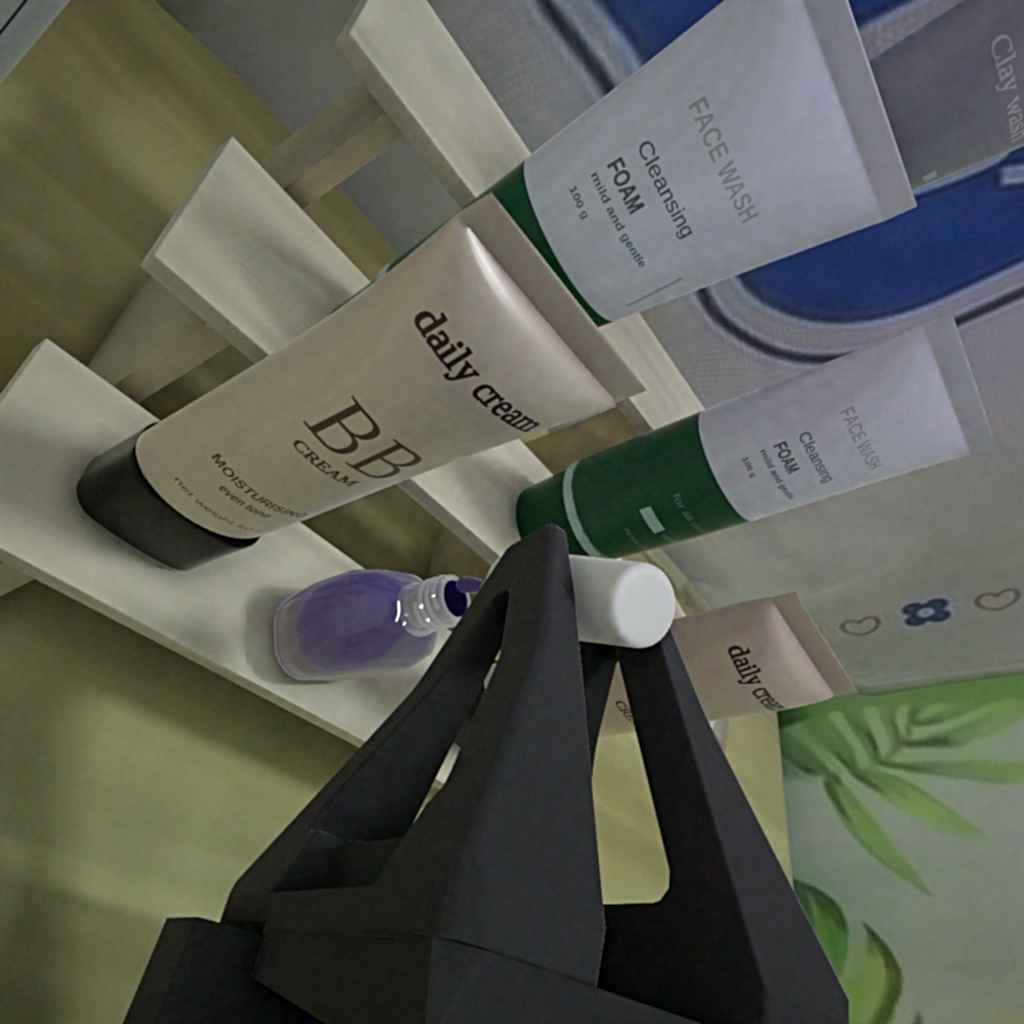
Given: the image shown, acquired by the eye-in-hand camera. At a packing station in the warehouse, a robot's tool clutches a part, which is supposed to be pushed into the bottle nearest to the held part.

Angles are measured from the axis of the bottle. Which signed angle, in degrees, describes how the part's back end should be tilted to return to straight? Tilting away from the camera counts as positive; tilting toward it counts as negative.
+29°

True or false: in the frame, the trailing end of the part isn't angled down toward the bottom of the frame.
False

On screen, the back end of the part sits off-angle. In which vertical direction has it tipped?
Down

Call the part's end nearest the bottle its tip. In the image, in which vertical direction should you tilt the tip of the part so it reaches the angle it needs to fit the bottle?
Down

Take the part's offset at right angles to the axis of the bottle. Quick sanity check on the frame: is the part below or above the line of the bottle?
Above

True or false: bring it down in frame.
True

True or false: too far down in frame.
False
